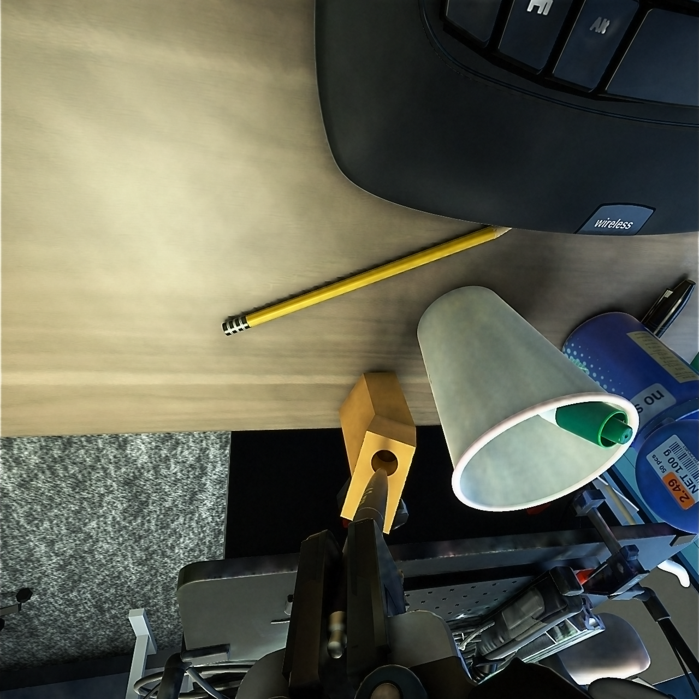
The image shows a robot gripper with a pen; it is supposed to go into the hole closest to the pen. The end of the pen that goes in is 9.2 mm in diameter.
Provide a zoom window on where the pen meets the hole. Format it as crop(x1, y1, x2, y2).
crop(340, 420, 440, 520)
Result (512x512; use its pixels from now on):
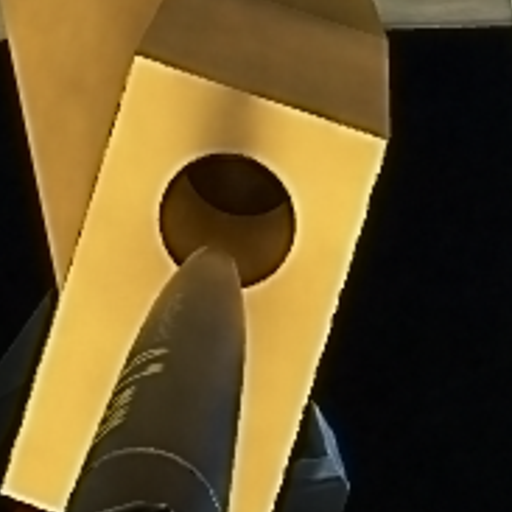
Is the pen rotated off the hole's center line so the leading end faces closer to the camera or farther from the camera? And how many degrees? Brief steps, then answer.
Leading end at x=211, y=272
50 mm back along its center line: x=169, y=431
If it were straight, that would be at x=160, y=475
The difference has a component of 43.7 px closer to the camera
At about 12.89 px/mm, that's 43.7 / 12.89 = 3.4 mm
Its rear end leans asin(3.4 / 50) = 4° that way, so its leading end points farther from the camera
Answer: Farther, 4 degrees
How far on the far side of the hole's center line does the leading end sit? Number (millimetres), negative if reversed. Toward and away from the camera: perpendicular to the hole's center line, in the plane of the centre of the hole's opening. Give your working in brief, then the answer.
Leading end at x=211, y=272, hole at x=226, y=221
Gap along the axis ≈ 1.3 mm
Pushed straight in, it lands at x=212, y=268
Its miss has a component of 48.9 px farther from the camera
Scale that way ≈ 9.85 px/mm
Offset = 48.9 / 9.85 = 5.0 mm
Answer: +5.0
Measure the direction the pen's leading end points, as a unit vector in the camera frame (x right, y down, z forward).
[0.14, 0.05, 0.99]
